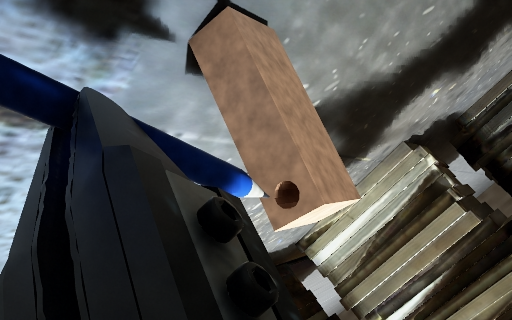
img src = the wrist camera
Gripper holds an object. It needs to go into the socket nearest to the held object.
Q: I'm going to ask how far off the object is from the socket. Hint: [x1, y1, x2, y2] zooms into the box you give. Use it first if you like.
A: [190, 130, 320, 260]
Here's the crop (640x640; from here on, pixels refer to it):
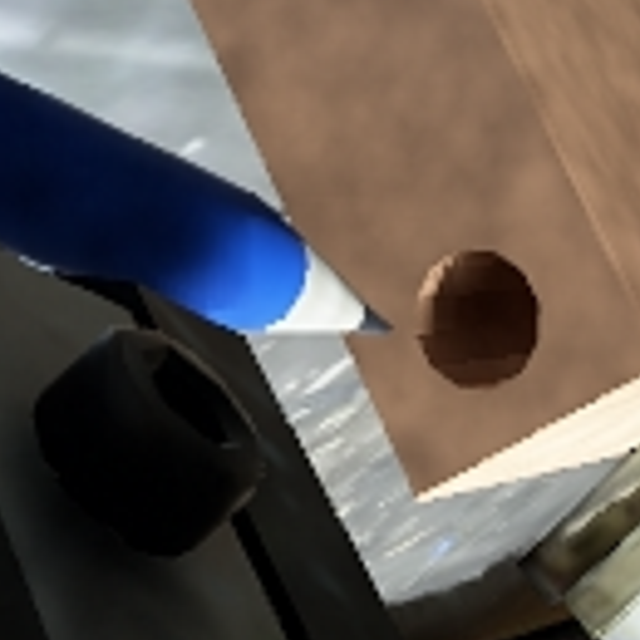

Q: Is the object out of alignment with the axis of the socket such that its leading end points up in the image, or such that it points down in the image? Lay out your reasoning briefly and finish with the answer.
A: Leading end at [387, 330]
20 mm back along its center line: [166, 233]
If it were straight, that would be at [186, 350]
The difference has a component of 119.0 px up in the image
At about 20.01 px/mm, that's 119.0 / 20.01 = 5.9 mm
Its back end leans asin(5.9 / 20) = 17° that way, so its leading end points down in the image
Final answer: Down

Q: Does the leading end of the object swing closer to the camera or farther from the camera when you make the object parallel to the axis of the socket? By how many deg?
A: Farther, 4°

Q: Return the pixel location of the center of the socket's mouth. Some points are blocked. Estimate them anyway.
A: [476, 319]

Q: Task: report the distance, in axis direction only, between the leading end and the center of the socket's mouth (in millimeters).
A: 10.6 mm

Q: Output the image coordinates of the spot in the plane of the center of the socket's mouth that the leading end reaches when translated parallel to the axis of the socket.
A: [475, 321]
